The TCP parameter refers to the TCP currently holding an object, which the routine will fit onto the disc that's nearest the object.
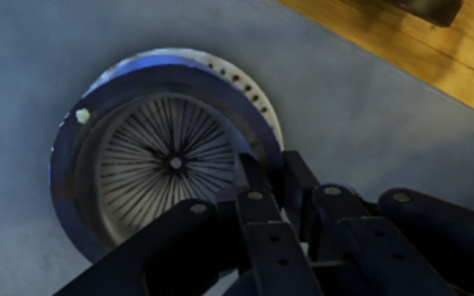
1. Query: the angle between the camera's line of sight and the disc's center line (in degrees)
16

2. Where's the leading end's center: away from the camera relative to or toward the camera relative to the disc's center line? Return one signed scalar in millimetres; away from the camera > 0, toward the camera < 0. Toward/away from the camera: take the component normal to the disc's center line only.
-0.3

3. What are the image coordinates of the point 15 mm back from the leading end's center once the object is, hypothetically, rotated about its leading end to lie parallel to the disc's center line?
(167,176)

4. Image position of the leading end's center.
(168,166)

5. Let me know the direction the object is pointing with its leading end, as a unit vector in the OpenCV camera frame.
[0.02, -0.34, 0.94]

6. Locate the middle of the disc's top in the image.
(174,162)

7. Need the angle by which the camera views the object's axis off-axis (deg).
19

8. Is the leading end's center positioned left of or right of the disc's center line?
Left

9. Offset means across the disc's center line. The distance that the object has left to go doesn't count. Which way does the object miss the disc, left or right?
left

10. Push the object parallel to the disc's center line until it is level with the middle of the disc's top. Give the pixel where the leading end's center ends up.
(168,161)

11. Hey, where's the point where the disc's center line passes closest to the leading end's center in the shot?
(174,167)

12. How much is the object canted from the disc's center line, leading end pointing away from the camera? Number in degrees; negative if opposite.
-2

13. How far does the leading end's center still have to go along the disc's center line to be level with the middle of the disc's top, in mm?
Hard to tell at this size: roughly 1 to 21 mm. A closer look would settle it.

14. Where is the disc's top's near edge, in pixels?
(185,48)

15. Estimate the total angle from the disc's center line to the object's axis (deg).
2
